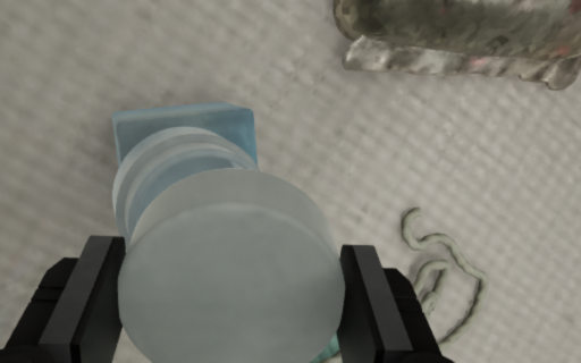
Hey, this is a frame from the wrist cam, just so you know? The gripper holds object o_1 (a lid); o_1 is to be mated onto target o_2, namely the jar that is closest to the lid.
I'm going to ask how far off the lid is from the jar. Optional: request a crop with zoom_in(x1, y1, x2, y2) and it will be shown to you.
zoom_in(100, 43, 420, 363)
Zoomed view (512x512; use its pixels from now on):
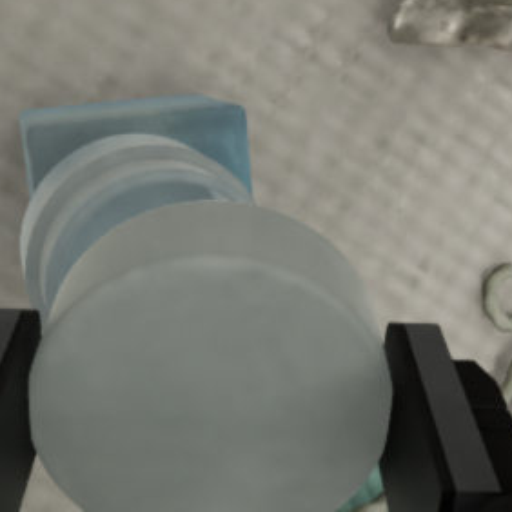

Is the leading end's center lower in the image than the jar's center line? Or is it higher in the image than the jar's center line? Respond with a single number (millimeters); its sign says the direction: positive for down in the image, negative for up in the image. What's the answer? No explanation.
0.2

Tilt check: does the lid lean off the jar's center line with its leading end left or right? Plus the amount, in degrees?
15° right

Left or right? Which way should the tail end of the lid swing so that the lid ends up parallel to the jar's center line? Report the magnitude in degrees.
15° right

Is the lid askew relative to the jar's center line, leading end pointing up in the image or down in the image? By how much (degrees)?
15° up

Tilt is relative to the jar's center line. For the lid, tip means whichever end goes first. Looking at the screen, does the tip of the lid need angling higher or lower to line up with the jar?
Lower

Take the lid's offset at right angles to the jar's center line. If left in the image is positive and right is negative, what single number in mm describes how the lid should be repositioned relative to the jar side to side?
+0.6 mm

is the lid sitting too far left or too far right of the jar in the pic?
too far right

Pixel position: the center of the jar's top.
[169, 287]

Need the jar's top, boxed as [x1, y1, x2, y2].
[47, 171, 281, 400]

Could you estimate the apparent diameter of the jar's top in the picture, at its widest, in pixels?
243

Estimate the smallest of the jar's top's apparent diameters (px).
226

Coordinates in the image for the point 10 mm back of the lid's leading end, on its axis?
[213, 383]

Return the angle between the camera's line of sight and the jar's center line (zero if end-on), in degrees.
19

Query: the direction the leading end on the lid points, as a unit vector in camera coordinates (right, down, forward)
[-0.06, -0.44, 0.90]

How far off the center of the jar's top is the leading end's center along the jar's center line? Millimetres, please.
34.1 mm

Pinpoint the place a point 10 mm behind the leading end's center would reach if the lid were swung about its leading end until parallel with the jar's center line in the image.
[232, 366]

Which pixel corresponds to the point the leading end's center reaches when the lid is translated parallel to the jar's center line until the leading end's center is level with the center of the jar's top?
[172, 288]

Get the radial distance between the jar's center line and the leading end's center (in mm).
0.7
